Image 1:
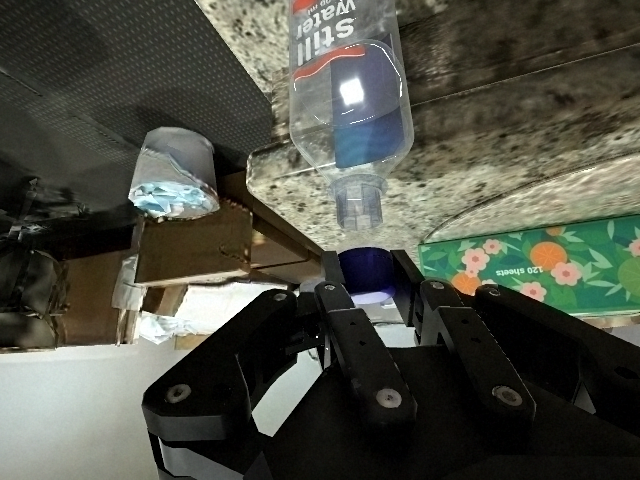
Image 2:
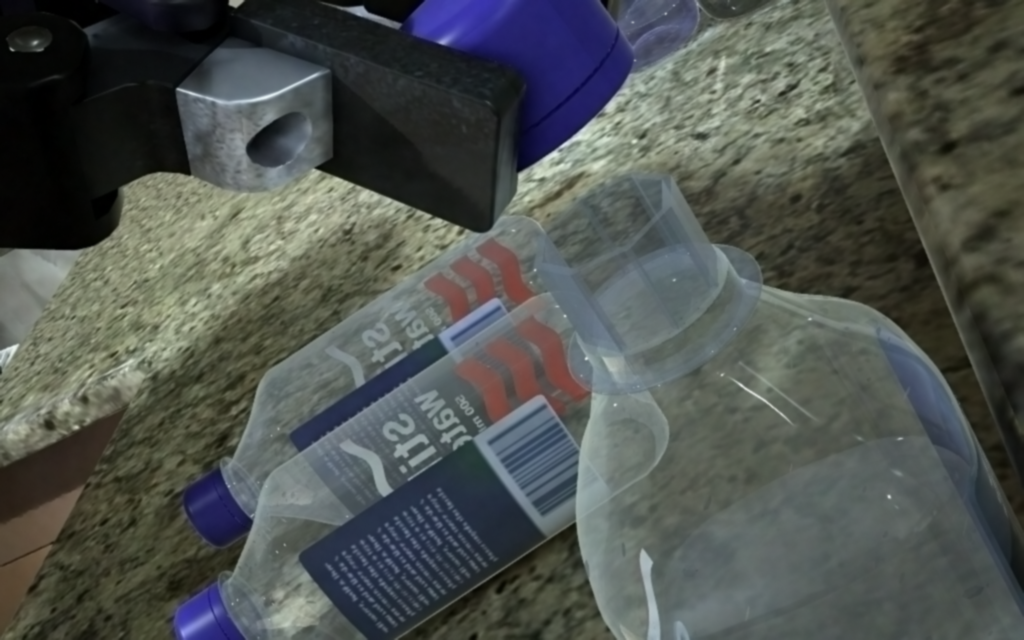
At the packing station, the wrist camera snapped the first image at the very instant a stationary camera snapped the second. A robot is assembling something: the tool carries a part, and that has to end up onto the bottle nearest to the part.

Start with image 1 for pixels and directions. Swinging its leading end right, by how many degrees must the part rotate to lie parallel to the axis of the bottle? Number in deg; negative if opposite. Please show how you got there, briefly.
Leading end at (362, 258)
20 mm back along its center line: (366, 296)
If it were straight, that would be at (366, 297)
The difference has a component of 0.3 px right
At about 2.08 px/mm, that's 0.3 / 2.08 = 0.1 mm
Its tail end leans asin(0.1 / 20) = 0° that way
Final answer: 0

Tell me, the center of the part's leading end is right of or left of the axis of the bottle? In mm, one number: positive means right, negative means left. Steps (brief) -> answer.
Leading end at (362, 258), bottle at (360, 222)
Gap along the axis ≈ 18.7 mm
Pushed straight on, it lands at (360, 224)
Its miss has a component of 0.2 px left
Scale that way ≈ 1.92 px/mm
Offset = 0.2 / 1.92 = 0.1 mm
Final answer: -0.1

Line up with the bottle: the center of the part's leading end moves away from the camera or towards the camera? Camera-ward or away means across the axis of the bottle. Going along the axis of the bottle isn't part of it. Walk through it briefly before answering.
Image 1: leading end at (362, 258), bottle at (360, 222)
Image 2: leading end at (547, 114), bottle at (601, 221)
Let g be the gap along the axis, d the offset away from image 1's camera, and s the offset to the right in image 1
s ≈ -0.1 mm
In image 1 it looks 18.1 mm out along the axis: 0.93 g + 0.36 d = 18.1
In image 2 it looks 1.6 mm across the axis (right is positive): 0.88 d + 0.47 s = 1.6
Solving: g = 18.7 mm, d = 1.9 mm
Final answer: towards

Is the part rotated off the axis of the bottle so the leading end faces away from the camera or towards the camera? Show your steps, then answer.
If it were straight, the part would be seen about 75° from end-on
It's seen about 69° from end-on
Its tail end leans 75 - 69 = 6° towards the camera, so its leading end points away from the camera
Final answer: away
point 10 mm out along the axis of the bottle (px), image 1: (361, 241)
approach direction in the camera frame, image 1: [-0.04, -0.95, 0.32]
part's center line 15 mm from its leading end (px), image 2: (481, 28)
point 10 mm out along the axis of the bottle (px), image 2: (567, 167)
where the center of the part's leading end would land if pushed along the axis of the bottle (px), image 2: (612, 218)

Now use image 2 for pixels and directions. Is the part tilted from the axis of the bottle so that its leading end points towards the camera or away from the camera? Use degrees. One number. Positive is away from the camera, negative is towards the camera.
-3

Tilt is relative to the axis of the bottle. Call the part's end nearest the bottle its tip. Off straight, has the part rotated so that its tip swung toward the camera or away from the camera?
Toward the camera
